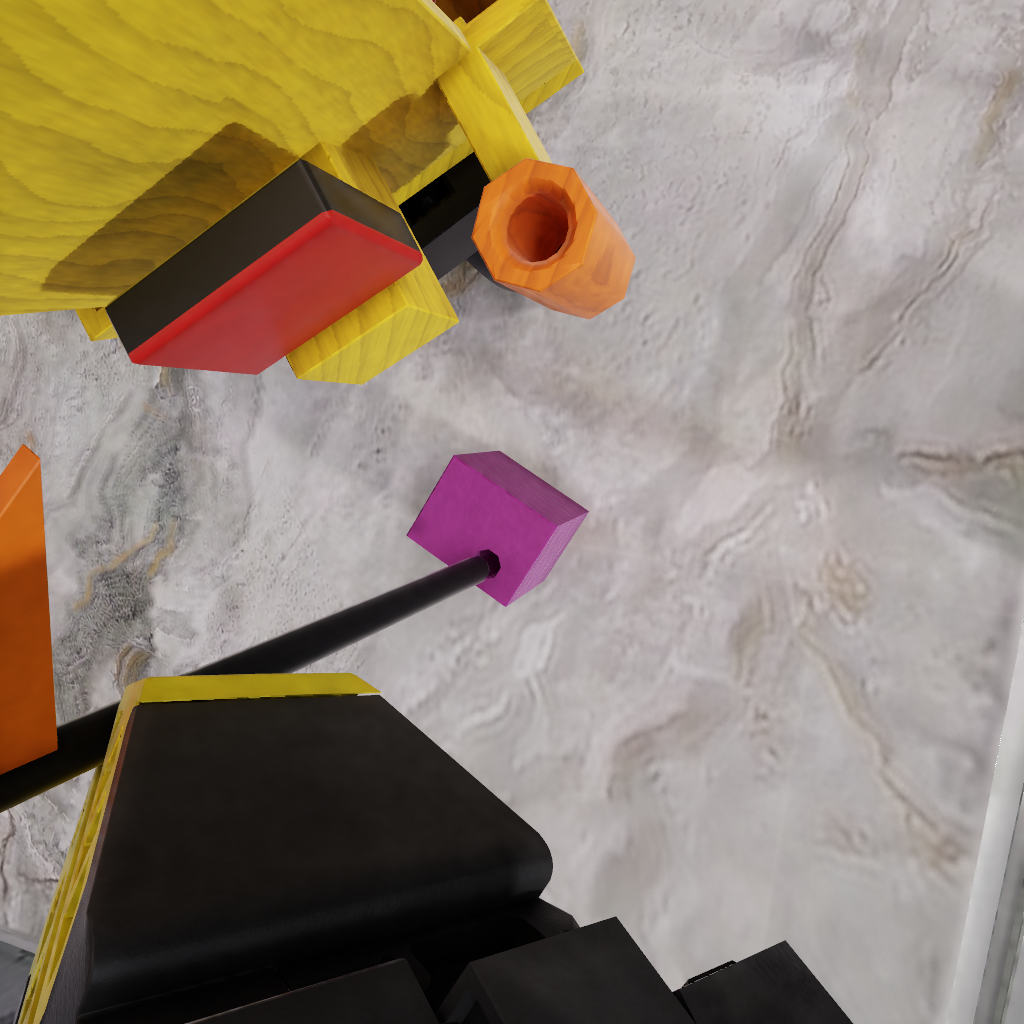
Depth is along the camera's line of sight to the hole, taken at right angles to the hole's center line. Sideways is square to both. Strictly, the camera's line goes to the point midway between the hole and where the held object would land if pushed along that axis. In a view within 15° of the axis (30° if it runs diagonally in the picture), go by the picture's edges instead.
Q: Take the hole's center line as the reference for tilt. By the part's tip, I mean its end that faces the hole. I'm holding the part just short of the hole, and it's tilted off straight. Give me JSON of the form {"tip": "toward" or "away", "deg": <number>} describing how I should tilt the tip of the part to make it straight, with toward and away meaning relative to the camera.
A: {"tip": "away", "deg": 7.5}

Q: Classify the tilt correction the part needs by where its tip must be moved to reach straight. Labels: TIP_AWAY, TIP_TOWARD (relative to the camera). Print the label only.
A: TIP_AWAY

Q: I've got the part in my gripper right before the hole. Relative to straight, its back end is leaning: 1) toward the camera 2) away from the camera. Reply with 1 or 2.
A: 2

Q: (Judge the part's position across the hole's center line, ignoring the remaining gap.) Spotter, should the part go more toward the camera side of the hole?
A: No
